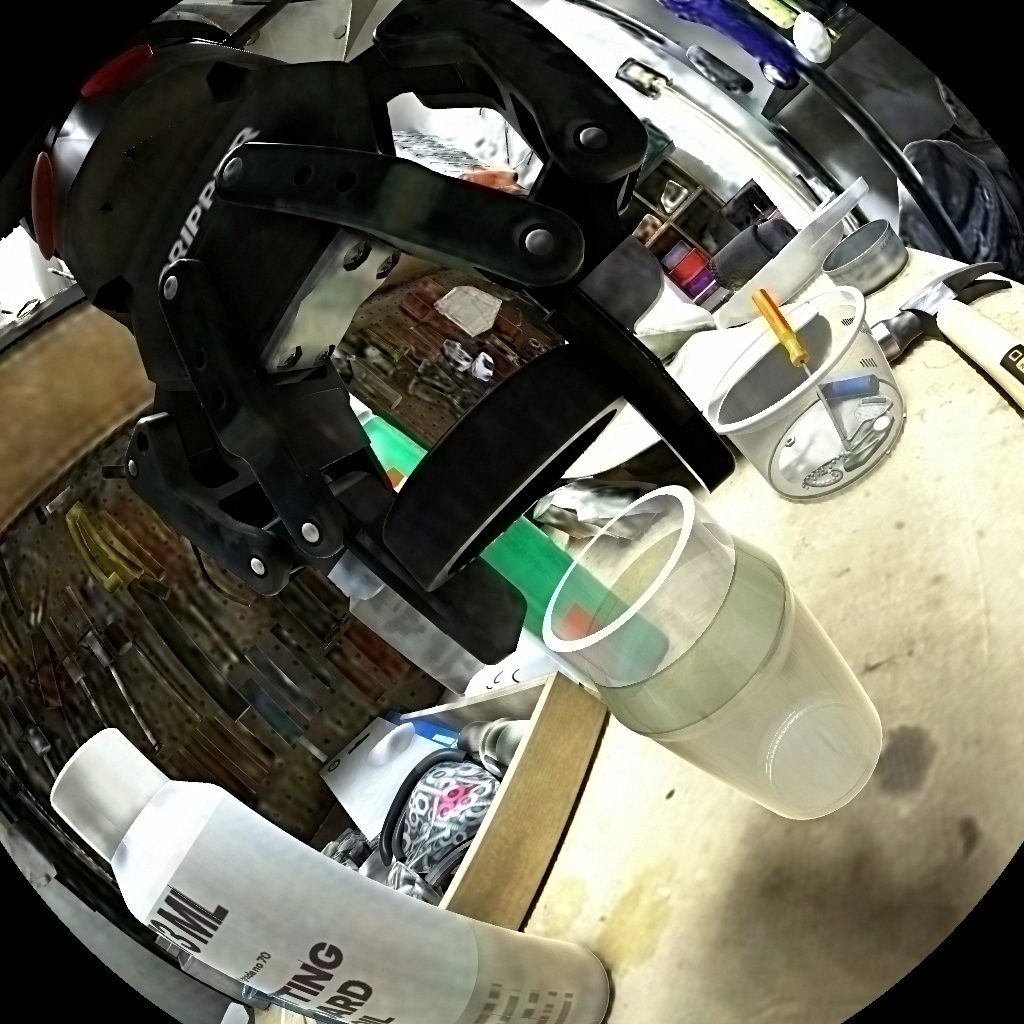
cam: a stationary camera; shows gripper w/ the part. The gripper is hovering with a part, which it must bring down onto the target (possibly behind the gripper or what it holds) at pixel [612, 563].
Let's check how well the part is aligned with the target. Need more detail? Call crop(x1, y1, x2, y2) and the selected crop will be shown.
crop(310, 280, 820, 790)
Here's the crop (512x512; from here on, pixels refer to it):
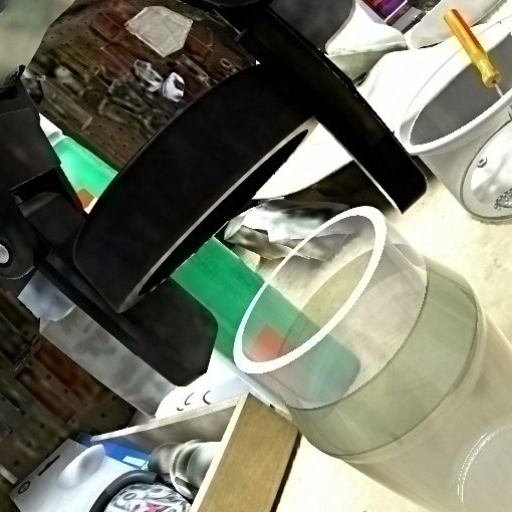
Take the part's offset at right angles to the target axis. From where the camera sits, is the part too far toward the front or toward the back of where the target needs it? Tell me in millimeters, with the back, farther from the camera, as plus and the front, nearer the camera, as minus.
-3 mm
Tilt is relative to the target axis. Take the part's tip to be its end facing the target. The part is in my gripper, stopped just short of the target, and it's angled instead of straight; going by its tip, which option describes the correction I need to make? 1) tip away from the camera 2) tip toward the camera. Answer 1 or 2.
1
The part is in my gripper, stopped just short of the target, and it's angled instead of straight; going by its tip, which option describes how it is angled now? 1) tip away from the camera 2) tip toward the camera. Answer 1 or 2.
2
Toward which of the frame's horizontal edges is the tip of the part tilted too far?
Toward the bottom edge
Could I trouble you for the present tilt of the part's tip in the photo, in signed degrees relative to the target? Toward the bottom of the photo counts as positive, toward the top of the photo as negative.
+5°
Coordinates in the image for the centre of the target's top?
(304, 285)
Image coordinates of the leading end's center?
(225, 214)
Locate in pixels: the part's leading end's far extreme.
(229, 220)
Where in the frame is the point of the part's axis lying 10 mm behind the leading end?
(185, 174)
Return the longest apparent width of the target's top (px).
211
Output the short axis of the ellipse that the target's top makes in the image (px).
82
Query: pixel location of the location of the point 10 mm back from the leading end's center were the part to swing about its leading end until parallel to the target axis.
(181, 176)
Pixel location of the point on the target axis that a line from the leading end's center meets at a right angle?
(222, 213)
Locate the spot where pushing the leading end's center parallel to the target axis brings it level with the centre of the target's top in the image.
(308, 288)
